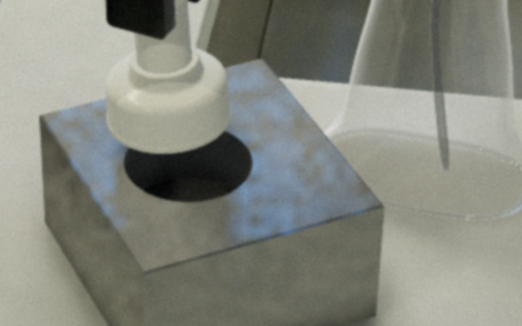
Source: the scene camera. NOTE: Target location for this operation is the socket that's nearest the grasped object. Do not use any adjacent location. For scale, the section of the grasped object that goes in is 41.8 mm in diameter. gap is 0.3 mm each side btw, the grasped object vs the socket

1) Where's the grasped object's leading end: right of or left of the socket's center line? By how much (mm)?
Left, 6.3 mm
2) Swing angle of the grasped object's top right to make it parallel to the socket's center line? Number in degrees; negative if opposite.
+4
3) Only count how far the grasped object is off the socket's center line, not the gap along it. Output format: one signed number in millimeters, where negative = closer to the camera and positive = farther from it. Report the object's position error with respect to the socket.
15.6
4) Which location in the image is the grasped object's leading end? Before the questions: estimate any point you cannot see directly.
(169, 117)
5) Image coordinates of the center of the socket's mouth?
(188, 162)
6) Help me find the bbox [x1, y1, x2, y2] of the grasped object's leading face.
[107, 82, 231, 154]
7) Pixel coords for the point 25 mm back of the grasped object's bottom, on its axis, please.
(163, 54)
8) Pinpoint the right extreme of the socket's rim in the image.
(252, 161)
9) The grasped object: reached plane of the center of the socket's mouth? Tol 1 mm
No
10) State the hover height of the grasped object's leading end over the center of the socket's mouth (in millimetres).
6.9 mm
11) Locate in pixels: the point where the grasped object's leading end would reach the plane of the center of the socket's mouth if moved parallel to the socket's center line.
(169, 133)
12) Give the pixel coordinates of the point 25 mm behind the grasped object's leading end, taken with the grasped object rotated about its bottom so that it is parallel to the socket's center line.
(169, 55)
